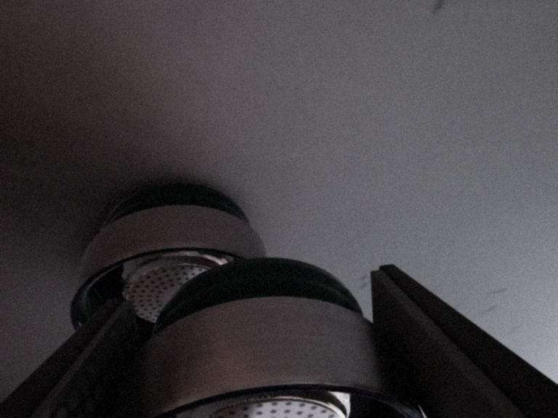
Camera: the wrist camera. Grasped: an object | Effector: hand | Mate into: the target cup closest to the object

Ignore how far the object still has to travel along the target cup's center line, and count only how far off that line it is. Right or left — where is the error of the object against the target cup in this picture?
Right

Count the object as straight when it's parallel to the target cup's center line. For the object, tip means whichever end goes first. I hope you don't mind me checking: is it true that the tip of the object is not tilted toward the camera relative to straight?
Yes

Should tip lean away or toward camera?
toward

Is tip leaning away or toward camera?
away

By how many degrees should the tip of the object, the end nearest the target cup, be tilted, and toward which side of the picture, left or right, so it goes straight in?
7° to the left

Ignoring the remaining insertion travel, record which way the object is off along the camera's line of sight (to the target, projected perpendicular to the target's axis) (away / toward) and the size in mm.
Toward, 13.2 mm
